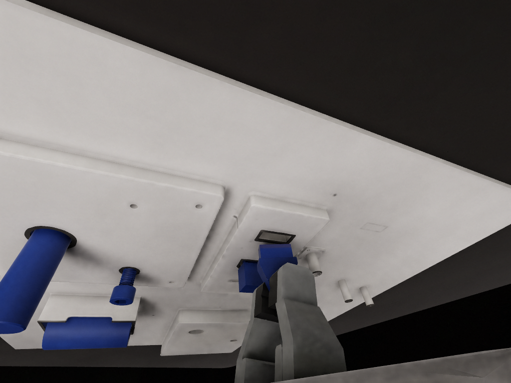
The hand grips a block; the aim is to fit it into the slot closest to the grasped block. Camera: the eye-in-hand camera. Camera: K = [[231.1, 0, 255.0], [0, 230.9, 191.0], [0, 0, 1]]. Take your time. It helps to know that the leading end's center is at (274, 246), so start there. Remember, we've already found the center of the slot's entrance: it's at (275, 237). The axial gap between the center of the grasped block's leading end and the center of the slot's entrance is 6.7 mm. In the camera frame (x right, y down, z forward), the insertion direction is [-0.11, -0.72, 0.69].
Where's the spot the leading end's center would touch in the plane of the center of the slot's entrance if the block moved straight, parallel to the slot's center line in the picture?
(272, 237)
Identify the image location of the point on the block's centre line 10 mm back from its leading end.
(276, 262)
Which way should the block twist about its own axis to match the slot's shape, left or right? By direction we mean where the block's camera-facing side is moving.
Right
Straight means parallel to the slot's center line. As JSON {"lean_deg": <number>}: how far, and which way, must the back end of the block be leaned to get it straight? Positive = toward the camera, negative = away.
{"lean_deg": 3}
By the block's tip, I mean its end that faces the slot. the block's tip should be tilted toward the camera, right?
no
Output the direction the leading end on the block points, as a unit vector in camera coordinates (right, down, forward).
[-0.09, -0.76, 0.64]
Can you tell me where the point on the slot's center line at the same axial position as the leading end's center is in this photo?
(277, 247)
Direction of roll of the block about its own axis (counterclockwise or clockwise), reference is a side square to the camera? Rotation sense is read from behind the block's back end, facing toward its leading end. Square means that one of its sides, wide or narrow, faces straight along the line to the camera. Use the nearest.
Clockwise
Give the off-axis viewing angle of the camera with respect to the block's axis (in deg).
64 deg
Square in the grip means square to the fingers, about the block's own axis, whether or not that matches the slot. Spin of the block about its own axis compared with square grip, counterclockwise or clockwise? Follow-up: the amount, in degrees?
Counterclockwise, 16 deg
